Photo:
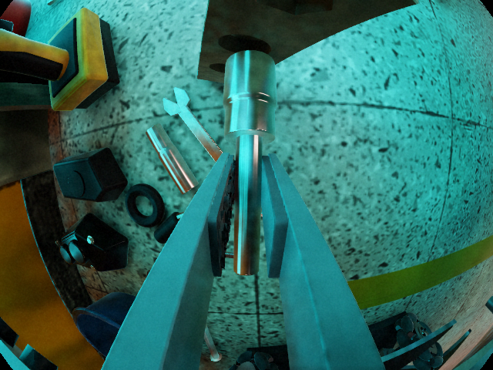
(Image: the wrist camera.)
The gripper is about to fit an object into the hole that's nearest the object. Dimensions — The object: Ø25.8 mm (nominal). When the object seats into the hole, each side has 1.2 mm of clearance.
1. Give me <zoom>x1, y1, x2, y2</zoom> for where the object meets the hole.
<zoom>110, 0, 390, 280</zoom>
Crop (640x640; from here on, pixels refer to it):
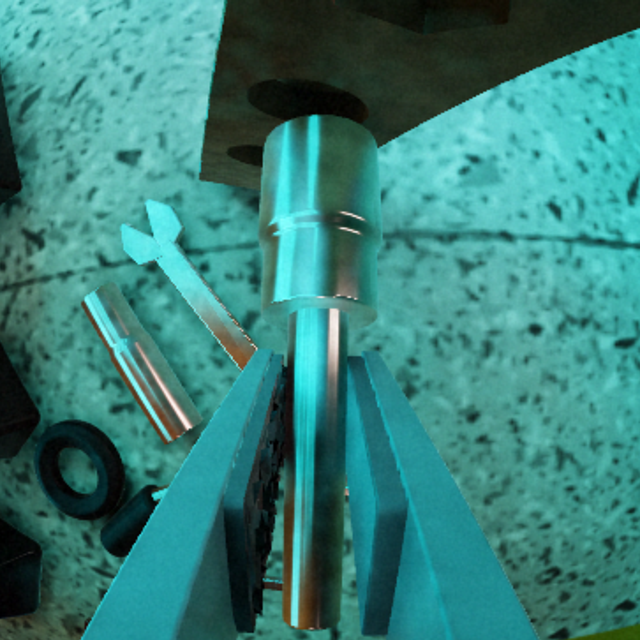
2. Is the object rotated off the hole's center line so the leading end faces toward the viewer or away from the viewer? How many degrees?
Away, 22 degrees
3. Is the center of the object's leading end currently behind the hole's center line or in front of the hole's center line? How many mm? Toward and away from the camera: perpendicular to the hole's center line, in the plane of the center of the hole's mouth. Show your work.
Leading end at (320, 149), hole at (307, 105)
Gap along the axis ≈ 9.8 mm
Pushed straight in, it lands at (327, 112)
Its miss has a component of 3.9 px away from the viewer
Scale that way ≈ 1.53 px/mm
Offset = 3.9 / 1.53 = 2.5 mm
So: Behind, 2.5 mm
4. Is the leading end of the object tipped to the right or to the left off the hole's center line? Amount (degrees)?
Left, 7 degrees
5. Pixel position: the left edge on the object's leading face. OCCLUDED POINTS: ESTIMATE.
(264, 145)
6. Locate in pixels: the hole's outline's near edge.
(310, 80)
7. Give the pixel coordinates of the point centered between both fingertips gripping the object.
(316, 398)
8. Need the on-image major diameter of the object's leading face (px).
113 px
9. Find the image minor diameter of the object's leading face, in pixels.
67 px
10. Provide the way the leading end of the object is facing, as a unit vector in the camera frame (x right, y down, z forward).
[0.01, -1.00, 0.09]
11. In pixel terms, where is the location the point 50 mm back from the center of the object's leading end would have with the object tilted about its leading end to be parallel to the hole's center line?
(283, 357)
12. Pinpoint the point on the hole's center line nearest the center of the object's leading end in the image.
(299, 142)
